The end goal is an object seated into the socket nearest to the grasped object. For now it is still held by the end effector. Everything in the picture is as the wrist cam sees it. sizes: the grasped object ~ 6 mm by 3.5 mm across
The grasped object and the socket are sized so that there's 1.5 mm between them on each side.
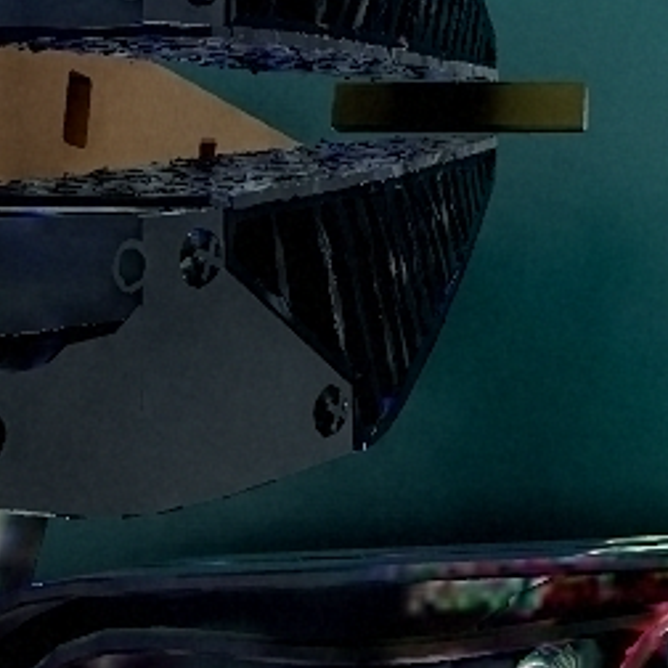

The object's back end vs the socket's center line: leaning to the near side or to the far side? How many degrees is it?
0°

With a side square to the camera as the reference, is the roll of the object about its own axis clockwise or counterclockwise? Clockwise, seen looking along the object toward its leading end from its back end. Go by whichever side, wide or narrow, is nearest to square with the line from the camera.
clockwise

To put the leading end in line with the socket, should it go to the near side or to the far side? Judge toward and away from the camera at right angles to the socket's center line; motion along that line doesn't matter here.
far side

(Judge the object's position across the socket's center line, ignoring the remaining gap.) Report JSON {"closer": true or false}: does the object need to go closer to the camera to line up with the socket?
{"closer": false}

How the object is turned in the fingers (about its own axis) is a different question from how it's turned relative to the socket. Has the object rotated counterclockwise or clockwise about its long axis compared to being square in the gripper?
clockwise

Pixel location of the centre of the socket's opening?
(77, 109)

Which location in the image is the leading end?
(335, 107)

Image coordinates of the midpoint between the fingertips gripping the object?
(461, 108)

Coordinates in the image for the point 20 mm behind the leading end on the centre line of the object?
(503, 107)

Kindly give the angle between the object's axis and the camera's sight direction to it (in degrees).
75

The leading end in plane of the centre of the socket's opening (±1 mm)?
no

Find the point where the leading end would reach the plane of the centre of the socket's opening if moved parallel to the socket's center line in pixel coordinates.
(65, 106)

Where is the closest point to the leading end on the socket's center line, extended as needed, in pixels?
(343, 110)

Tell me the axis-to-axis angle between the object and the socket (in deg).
0
